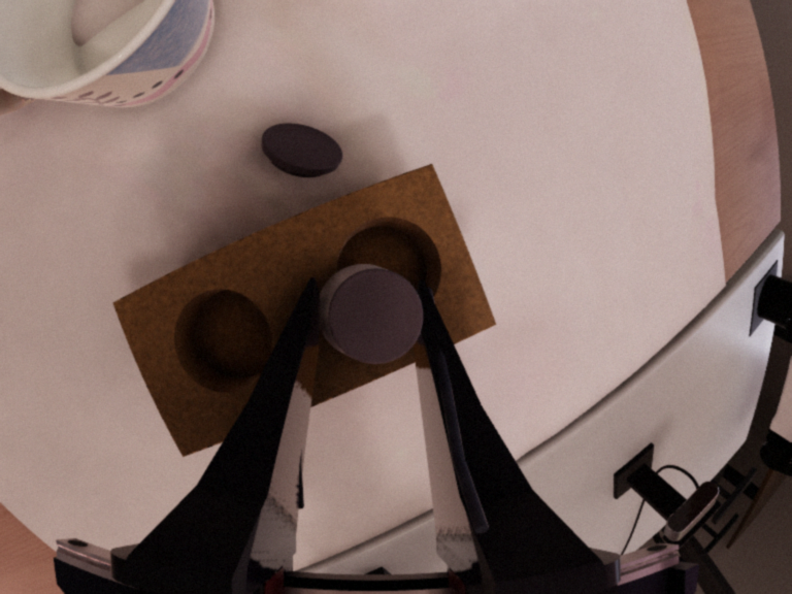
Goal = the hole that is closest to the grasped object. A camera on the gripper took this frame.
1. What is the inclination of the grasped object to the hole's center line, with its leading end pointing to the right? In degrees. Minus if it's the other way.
-0.3
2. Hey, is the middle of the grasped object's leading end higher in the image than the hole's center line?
no
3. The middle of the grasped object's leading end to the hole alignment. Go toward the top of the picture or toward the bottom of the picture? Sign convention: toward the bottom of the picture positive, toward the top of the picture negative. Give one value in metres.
-0.0130
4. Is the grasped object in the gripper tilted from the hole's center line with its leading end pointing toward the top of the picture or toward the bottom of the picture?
down
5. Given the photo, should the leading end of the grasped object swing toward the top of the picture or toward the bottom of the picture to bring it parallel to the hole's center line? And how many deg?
up, 2.1 degrees
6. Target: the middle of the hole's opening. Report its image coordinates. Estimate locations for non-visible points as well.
(390, 269)
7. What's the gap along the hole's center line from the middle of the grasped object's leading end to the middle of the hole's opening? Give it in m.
Unclear when looking along the axis: about 0.0000 to 0.0050 m. A look from the side would settle it.
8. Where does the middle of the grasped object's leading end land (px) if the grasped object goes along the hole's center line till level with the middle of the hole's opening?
(363, 311)
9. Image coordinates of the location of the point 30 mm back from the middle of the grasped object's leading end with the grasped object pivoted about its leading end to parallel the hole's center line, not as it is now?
(373, 320)
